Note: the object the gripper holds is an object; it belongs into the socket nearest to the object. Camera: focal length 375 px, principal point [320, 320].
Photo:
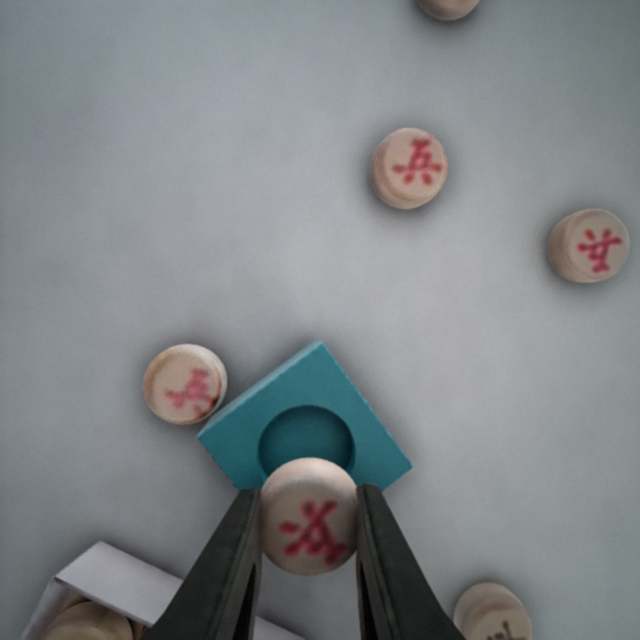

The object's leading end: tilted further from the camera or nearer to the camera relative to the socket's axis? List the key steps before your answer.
Leading end at [309, 503]
10 mm back along its center line: [308, 528]
If it were straight, that would be at [312, 524]
The difference has a component of 3.4 px further from the camera
At about 4.24 px/mm, that's 3.4 / 4.24 = 0.8 mm
Its tail end leans asin(0.8 / 10) = 5° that way, so its leading end points nearer to the camera
Answer: Nearer
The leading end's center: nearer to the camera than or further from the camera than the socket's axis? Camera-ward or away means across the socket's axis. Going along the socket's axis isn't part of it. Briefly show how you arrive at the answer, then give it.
Leading end at [309, 503], socket at [306, 454]
Gap along the axis ≈ 16.5 mm
Pushed straight in, it lands at [306, 476]
Its miss has a component of 21.5 px further from the camera
Scale that way ≈ 3.27 px/mm
Offset = 21.5 / 3.27 = 6.6 mm
Answer: Further
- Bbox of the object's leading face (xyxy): [259, 455, 359, 549]
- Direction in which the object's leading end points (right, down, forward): [-0.01, -0.10, 0.99]
